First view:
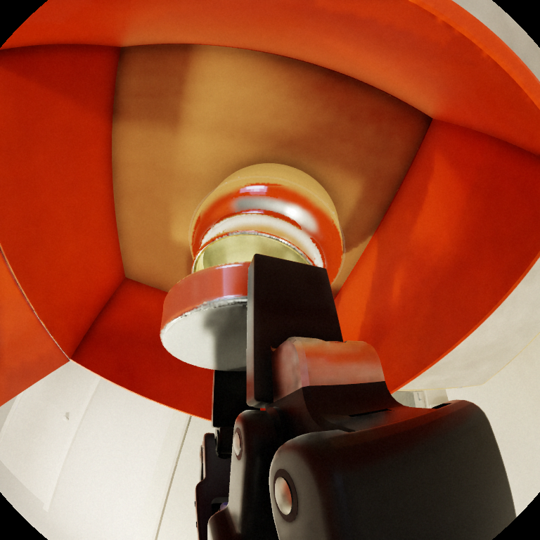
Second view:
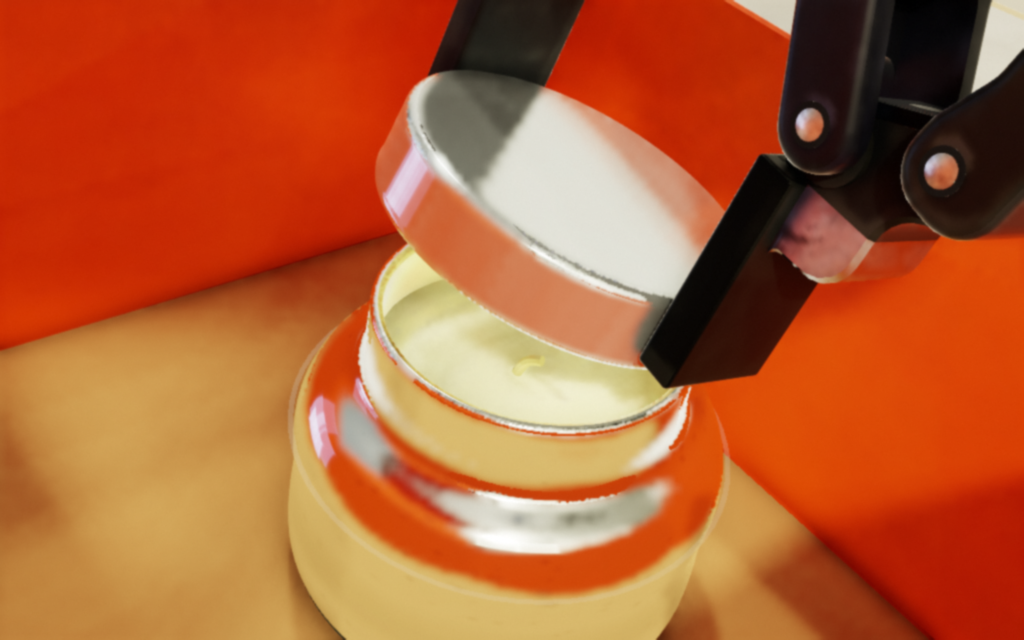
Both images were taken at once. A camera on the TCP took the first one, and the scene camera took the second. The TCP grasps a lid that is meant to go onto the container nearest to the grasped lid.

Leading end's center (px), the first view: [246, 315]
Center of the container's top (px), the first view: [253, 290]
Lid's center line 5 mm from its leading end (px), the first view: [246, 326]
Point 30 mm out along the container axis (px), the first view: [238, 348]
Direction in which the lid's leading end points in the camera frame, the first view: [-0.11, -0.76, 0.64]
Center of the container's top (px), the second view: [537, 312]
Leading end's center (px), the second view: [548, 241]
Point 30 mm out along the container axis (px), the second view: [569, 168]
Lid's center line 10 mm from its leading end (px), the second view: [577, 193]
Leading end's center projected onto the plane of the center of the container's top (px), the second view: [533, 310]
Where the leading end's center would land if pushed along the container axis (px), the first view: [253, 288]

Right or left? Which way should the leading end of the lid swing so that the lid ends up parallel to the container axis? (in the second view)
Right

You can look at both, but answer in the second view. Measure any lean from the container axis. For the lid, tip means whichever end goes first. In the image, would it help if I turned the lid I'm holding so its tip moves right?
Yes

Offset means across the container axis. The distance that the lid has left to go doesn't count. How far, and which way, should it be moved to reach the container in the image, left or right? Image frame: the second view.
0.8 mm right

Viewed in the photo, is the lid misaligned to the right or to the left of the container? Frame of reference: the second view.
Left

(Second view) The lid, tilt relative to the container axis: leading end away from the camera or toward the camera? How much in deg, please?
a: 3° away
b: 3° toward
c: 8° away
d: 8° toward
d

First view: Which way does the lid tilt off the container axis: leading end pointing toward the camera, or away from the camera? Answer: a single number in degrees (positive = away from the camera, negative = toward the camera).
-7
